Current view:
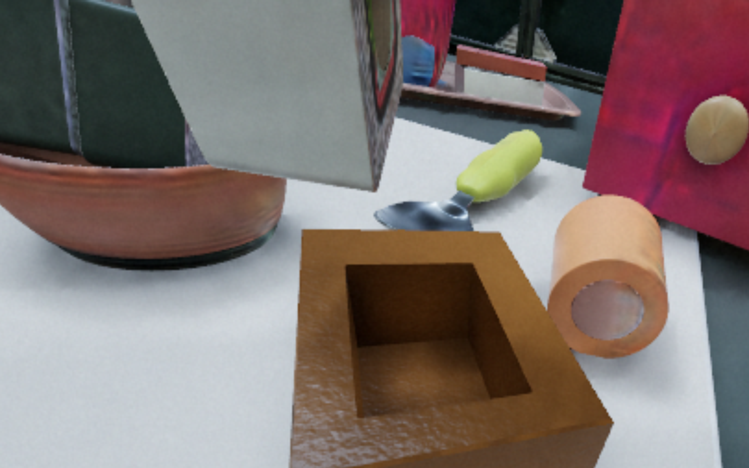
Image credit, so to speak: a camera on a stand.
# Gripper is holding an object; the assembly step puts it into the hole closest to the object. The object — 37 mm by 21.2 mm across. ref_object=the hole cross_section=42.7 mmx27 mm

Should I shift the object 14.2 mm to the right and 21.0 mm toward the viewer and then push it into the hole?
No. Tilt the object's rear end 15 degrees away from the viewer, pivoting on its leading end. Roll it 14 degrees anticlockwise, as seen from its rear end. Then make that move, and push it straight in.
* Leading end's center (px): [324, 121]
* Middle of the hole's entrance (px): [428, 322]
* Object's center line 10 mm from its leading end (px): [310, 52]
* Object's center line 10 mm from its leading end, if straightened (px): [313, 47]
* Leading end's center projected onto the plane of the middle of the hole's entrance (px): [346, 263]
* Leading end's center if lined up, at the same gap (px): [427, 175]
